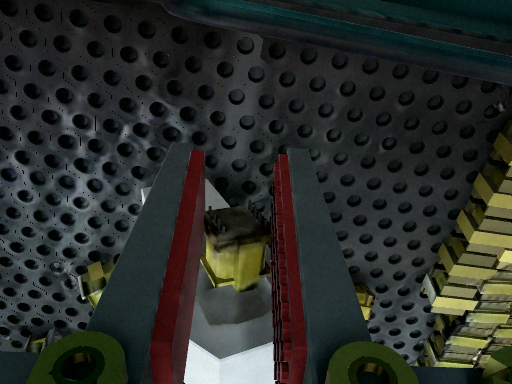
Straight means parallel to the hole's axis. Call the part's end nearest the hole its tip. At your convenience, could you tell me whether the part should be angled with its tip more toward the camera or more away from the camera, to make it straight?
Away

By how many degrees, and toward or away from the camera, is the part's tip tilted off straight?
8 degrees, toward the camera.

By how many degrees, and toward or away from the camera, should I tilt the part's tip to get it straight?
8 degrees, away from the camera.

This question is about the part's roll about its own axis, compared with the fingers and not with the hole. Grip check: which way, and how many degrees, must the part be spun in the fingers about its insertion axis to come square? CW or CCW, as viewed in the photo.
CW 22°

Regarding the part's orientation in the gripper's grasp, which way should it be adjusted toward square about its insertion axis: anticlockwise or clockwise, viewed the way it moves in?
Clockwise

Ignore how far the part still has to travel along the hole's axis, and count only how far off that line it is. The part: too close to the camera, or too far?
Too close

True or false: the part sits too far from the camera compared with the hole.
False
